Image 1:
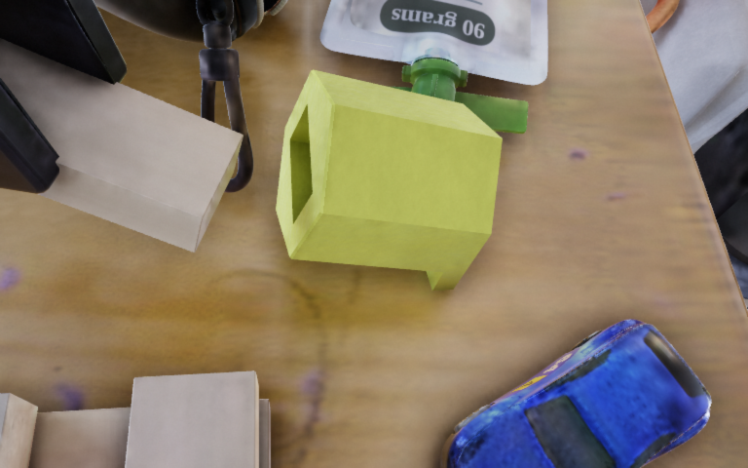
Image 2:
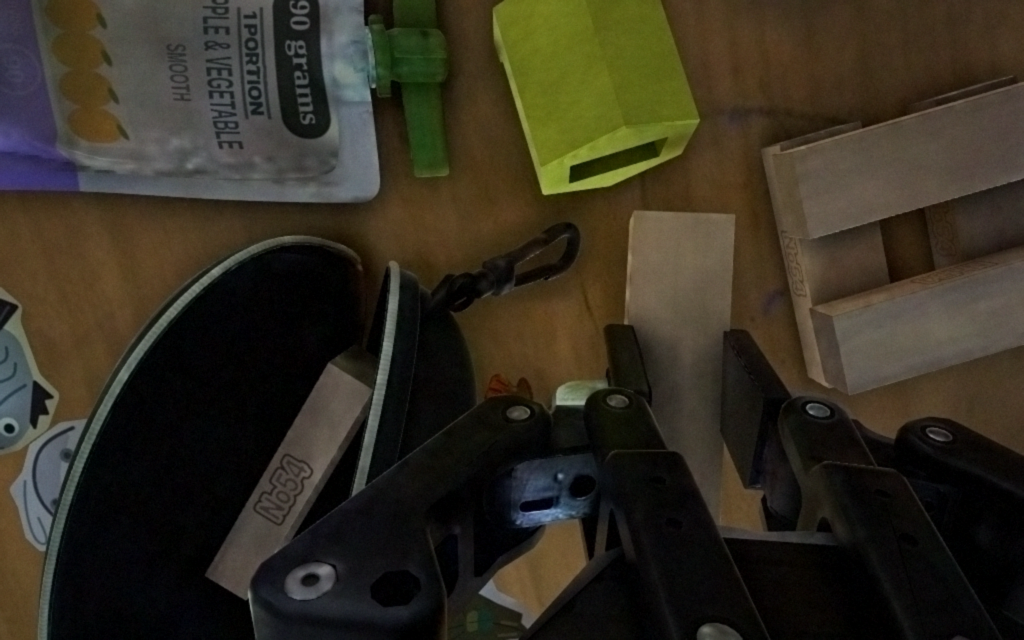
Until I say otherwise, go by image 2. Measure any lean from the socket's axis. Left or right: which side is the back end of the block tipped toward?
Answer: Left
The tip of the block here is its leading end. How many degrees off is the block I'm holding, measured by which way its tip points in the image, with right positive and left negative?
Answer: 20°
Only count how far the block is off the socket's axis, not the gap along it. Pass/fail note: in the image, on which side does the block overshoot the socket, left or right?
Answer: Right
